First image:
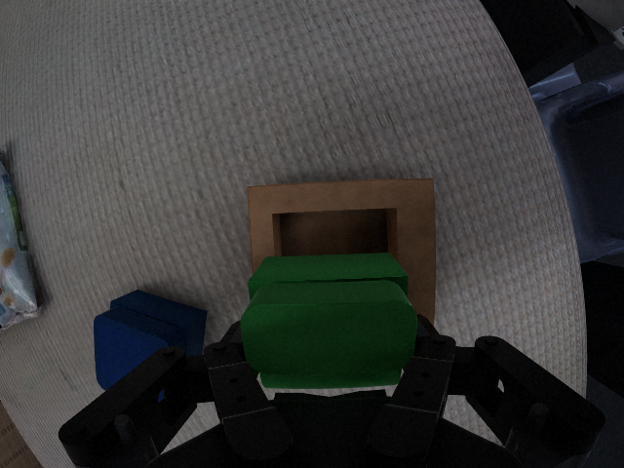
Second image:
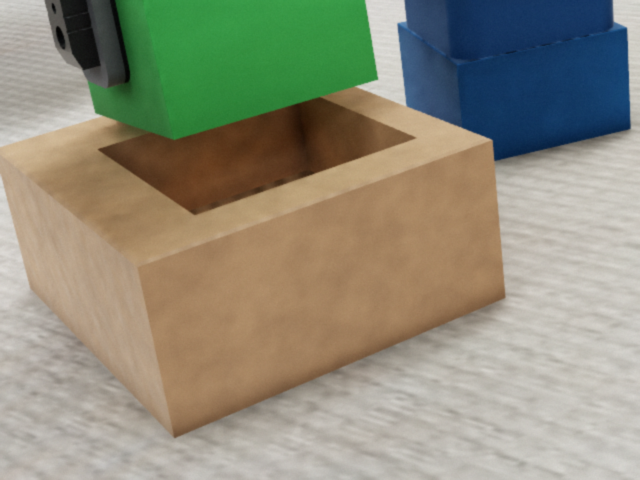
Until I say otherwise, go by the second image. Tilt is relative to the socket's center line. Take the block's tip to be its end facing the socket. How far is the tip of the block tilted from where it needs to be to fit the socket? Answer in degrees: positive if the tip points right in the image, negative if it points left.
+2°

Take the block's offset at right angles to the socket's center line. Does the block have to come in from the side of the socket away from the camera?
Yes

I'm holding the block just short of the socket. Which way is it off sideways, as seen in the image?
Left.

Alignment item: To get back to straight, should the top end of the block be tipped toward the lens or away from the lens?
The top end should be tipped 7° toward the lens.

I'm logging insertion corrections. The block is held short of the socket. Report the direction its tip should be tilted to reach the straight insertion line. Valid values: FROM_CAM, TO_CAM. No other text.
FROM_CAM
